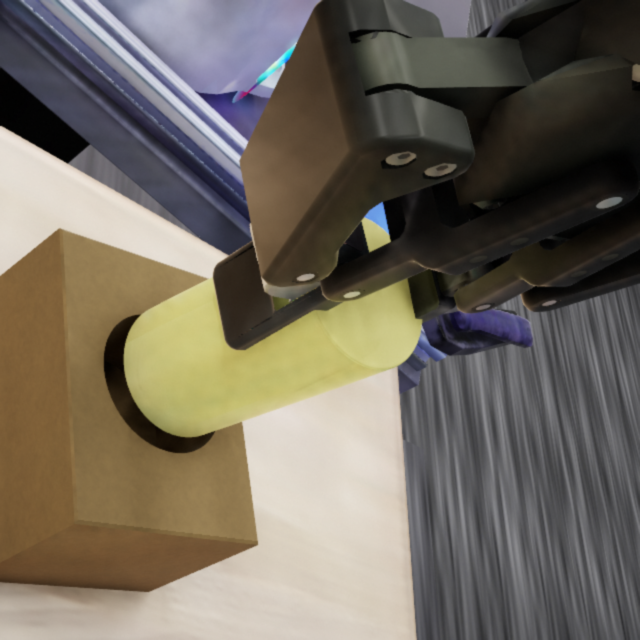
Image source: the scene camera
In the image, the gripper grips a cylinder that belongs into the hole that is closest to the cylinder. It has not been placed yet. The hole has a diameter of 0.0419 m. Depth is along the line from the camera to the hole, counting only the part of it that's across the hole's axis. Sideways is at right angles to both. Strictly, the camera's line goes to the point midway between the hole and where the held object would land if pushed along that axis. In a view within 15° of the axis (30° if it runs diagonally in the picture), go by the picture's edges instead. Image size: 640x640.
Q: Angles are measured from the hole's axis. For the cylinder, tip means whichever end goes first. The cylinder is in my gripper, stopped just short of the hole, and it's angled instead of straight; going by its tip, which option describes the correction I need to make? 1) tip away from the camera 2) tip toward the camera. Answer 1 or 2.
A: 2

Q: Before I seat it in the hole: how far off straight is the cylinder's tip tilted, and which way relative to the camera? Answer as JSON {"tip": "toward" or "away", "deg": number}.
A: {"tip": "away", "deg": 9}

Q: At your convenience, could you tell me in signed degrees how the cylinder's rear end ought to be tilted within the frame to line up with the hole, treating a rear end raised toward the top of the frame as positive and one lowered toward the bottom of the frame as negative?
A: +4°

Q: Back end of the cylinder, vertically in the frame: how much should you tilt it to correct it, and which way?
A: 4°, up

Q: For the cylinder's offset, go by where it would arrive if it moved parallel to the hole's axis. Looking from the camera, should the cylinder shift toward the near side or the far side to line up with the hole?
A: Near side

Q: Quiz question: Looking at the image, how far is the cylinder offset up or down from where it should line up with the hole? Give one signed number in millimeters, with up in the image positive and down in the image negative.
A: +1 mm

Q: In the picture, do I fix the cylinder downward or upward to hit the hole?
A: Fix it downward in the picture.
